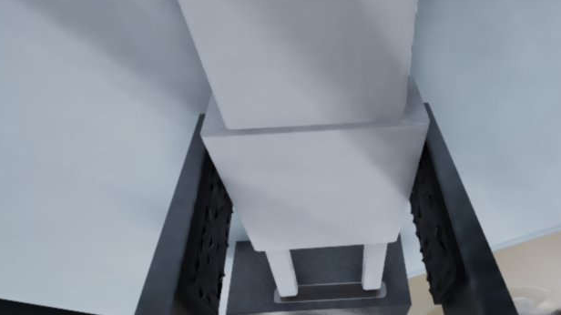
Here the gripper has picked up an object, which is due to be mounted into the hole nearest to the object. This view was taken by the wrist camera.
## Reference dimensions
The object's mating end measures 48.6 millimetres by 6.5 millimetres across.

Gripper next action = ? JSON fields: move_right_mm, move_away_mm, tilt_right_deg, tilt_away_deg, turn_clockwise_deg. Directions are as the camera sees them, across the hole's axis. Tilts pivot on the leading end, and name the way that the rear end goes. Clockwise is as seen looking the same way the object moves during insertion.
{"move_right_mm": -0.3, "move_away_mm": 0.1, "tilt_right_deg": 0, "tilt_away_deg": -5, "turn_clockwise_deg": 2}

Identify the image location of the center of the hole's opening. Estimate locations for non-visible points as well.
[330, 292]

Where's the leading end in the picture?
[330, 286]

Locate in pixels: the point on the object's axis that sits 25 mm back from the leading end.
[327, 262]

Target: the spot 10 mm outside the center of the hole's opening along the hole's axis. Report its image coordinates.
[329, 285]

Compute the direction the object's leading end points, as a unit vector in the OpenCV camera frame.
[0.03, 0.66, 0.75]

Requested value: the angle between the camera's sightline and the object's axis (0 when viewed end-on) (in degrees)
24

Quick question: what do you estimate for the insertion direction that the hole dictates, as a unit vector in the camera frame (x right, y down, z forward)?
[0.02, 0.59, 0.80]

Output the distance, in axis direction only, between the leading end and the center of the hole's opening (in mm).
7.6

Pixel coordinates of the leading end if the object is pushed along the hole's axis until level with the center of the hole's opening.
[330, 292]

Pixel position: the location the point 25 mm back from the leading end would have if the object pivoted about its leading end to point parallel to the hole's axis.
[327, 266]

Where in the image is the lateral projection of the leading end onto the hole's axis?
[329, 286]
